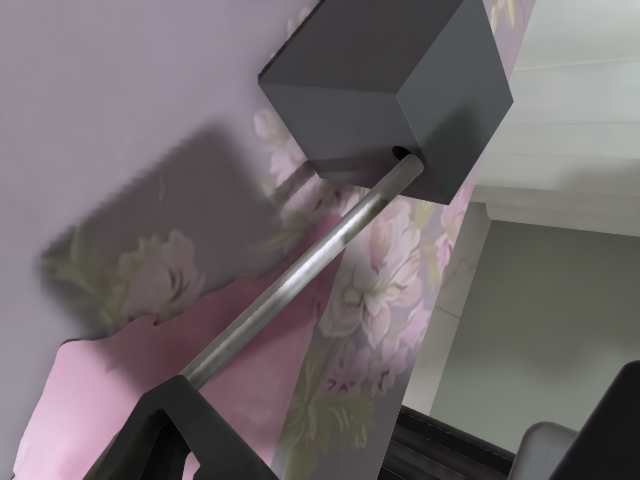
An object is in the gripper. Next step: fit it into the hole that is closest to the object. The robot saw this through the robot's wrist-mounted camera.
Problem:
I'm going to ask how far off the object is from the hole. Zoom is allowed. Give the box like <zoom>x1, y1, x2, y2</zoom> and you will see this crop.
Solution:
<zoom>360, 110, 470, 220</zoom>
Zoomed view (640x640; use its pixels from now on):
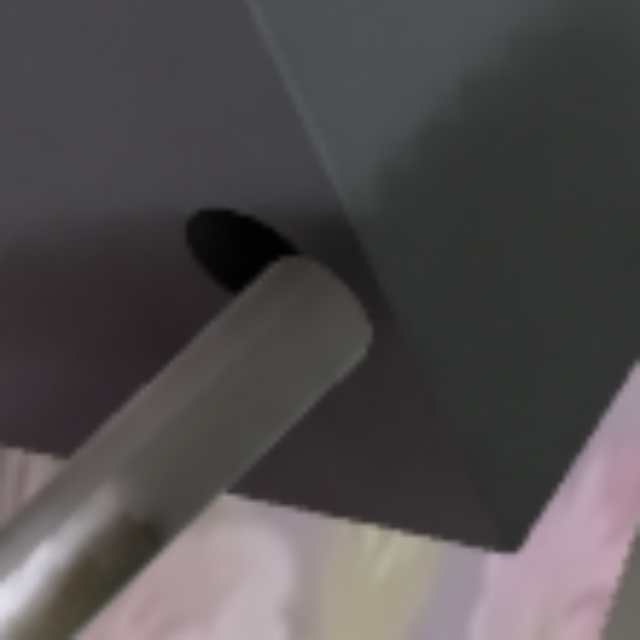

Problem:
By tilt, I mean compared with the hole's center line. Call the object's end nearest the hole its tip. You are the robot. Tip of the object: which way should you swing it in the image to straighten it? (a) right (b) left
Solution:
b

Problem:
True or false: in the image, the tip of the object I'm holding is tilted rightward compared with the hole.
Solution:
True

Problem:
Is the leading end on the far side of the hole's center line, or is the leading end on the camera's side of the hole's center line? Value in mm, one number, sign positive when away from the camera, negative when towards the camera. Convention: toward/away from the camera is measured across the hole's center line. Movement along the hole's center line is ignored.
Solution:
-3.6

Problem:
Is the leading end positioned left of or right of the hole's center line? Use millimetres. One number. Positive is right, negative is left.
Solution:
5.2

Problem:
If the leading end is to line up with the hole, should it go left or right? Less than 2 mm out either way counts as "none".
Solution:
Left

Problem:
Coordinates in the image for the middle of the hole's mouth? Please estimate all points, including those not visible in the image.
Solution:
(251, 261)

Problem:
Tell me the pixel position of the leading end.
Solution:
(322, 305)

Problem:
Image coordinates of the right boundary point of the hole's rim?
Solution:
(315, 304)

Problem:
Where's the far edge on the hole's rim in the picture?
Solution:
(230, 293)

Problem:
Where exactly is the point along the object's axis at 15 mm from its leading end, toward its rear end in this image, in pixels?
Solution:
(165, 458)

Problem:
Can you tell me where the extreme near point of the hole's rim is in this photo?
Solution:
(272, 228)

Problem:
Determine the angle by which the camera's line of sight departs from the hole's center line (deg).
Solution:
60

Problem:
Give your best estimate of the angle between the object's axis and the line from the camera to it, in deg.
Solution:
61

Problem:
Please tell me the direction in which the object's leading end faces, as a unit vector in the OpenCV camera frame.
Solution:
[0.69, -0.66, 0.32]

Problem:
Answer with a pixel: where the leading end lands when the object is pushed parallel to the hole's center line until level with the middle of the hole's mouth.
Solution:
(337, 283)

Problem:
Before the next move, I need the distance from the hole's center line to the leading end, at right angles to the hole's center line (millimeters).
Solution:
6.4
